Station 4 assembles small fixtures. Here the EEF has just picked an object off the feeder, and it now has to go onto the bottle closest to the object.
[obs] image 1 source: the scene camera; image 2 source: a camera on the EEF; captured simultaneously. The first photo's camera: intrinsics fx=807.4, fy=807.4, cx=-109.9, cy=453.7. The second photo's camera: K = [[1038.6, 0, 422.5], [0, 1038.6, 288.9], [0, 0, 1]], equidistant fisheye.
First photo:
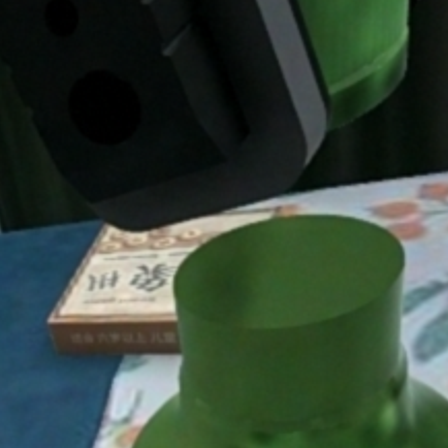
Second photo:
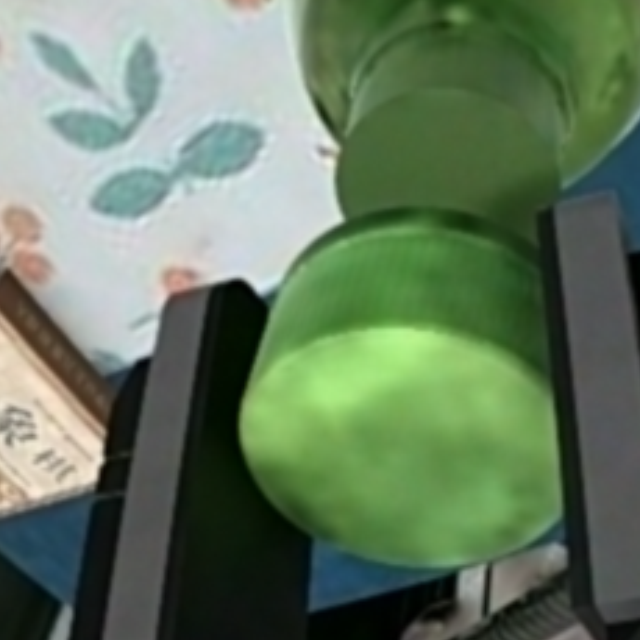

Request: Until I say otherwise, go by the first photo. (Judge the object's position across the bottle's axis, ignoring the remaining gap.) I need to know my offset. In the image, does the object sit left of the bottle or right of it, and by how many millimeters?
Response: Left of it, 3 mm
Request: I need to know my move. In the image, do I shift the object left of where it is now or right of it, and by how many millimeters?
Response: Right of it, 3 mm
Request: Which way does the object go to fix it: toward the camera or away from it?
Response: Toward the camera, 2 mm.
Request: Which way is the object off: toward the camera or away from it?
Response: Away from the camera, 2 mm.
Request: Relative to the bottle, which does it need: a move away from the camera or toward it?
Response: toward
